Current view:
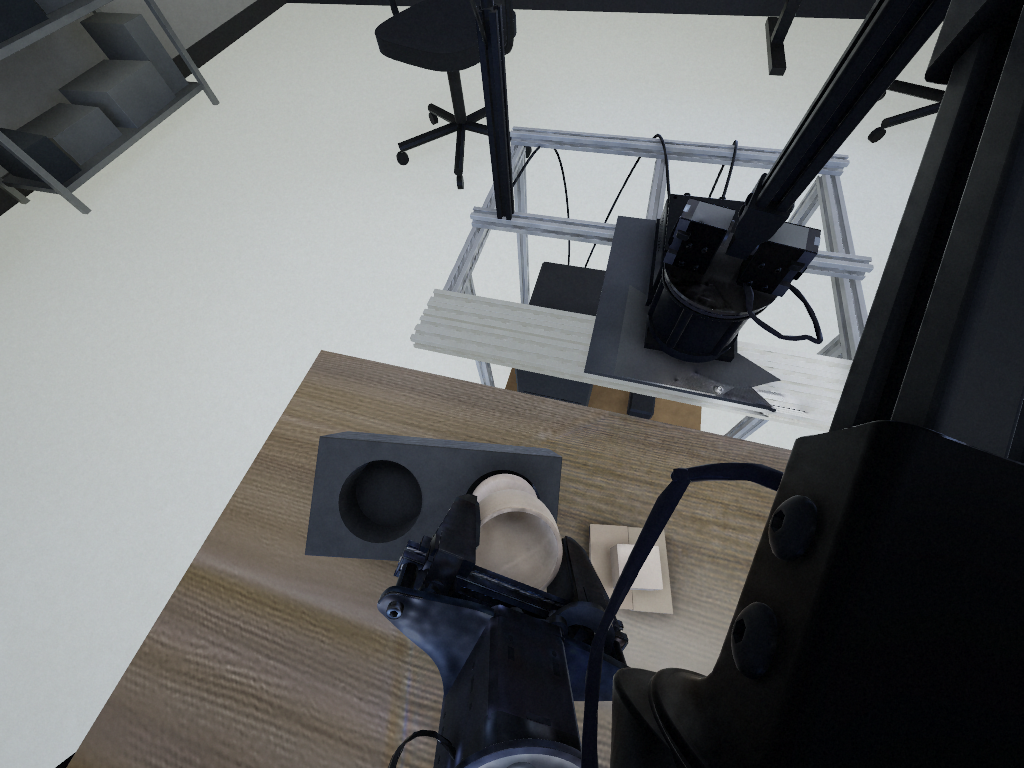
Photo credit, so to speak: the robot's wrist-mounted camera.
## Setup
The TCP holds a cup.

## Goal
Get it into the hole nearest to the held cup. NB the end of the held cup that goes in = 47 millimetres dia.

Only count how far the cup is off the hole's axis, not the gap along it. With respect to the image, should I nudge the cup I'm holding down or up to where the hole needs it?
down
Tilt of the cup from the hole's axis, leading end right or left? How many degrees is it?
left, 1°
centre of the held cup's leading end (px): (503,506)
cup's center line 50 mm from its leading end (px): (512,547)
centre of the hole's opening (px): (502,510)
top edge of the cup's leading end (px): (504,473)
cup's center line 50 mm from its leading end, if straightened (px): (509,533)
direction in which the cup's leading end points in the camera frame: [-0.11, -0.08, 0.99]
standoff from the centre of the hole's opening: 13.6 mm
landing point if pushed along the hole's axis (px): (502,501)
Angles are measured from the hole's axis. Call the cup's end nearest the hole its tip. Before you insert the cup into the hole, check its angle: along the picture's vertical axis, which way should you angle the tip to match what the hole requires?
Down
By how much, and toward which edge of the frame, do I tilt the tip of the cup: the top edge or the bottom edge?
8° toward the bottom edge
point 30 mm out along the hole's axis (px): (505,524)
